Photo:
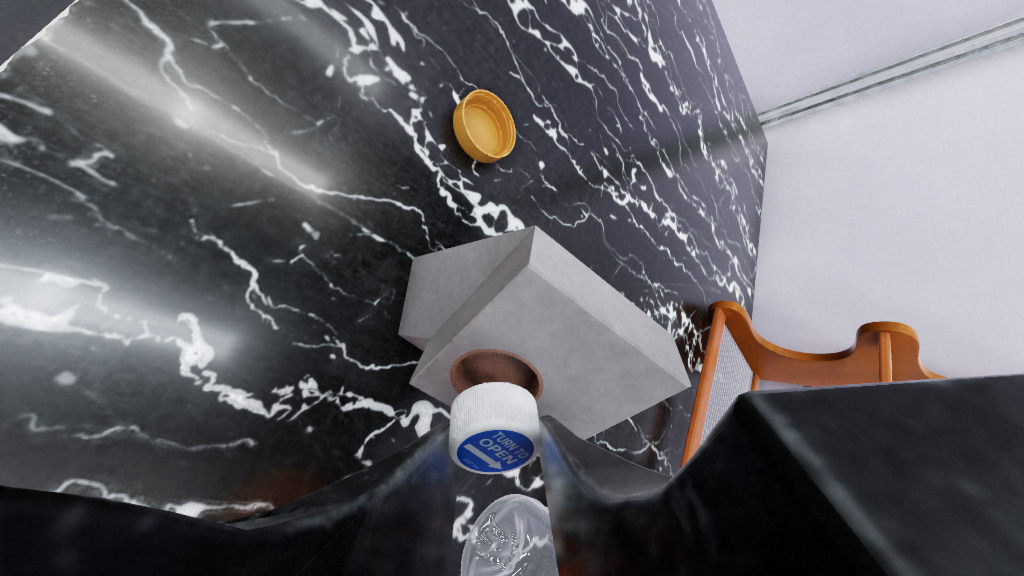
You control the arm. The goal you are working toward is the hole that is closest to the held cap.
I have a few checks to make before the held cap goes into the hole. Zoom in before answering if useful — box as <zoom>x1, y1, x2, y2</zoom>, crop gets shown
<zoom>430, 310, 610, 490</zoom>
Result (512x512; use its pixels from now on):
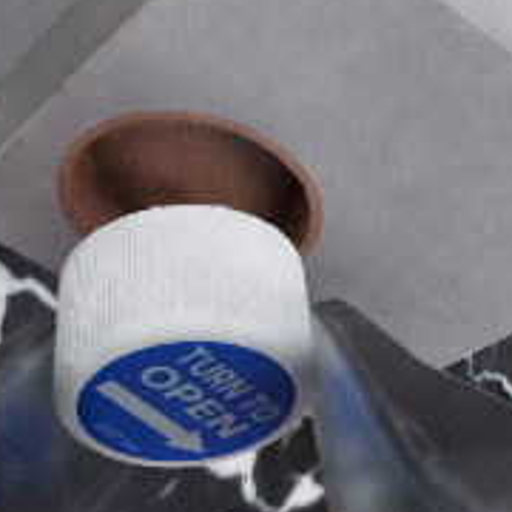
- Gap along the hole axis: 6.9 mm
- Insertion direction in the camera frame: [0.13, -0.57, 0.81]

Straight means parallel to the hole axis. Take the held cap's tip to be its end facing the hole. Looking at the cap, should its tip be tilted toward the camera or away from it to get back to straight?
toward

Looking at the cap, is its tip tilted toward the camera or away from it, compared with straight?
away
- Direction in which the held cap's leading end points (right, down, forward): [-0.08, -0.57, 0.82]
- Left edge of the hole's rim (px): [67, 181]
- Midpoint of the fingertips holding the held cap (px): [180, 285]
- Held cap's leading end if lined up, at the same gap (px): [178, 252]
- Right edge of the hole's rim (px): [308, 231]
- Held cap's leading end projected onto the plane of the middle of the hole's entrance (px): [191, 237]
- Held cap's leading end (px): [182, 283]
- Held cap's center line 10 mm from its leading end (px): [185, 357]

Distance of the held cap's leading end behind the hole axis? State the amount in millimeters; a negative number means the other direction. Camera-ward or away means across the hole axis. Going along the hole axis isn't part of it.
6.1

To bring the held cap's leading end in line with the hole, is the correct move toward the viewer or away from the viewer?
Toward
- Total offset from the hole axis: 6.2 mm
